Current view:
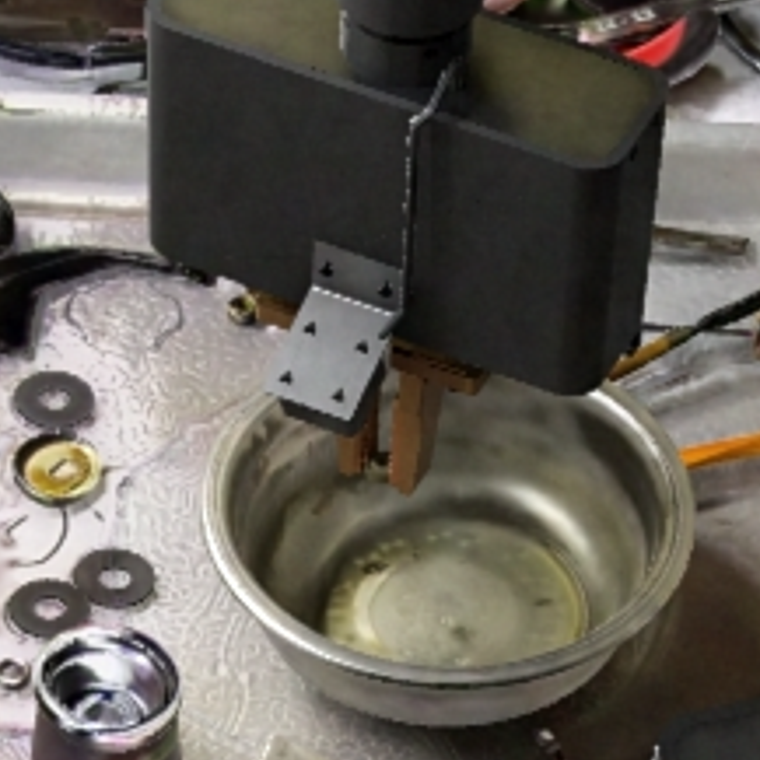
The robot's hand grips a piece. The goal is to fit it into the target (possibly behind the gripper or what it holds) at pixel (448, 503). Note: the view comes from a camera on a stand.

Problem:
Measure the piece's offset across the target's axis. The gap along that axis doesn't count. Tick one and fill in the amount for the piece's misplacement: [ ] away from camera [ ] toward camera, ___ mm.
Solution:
Away from camera, 7.8 mm
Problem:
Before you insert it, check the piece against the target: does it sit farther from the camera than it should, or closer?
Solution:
Farther
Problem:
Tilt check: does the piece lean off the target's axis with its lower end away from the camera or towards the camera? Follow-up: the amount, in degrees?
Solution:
Unclear from this view: somewhere between 28° towards and 5° away. I'd look again from closer, or from another side.
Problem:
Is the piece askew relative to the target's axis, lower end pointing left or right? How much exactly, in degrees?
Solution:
Unclear from this view: somewhere between 4° left and 29° right. I'd look again from closer, or from another side.
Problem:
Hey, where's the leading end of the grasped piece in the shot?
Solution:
(381, 472)
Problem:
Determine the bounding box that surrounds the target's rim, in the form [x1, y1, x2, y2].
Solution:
[221, 345, 672, 666]
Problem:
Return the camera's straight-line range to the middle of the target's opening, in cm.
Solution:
257.2 cm
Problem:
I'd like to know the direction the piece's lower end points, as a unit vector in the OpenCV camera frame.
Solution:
[-0.04, 0.71, 0.70]
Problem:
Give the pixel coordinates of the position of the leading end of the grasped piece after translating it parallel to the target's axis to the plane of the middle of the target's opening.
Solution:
(381, 479)
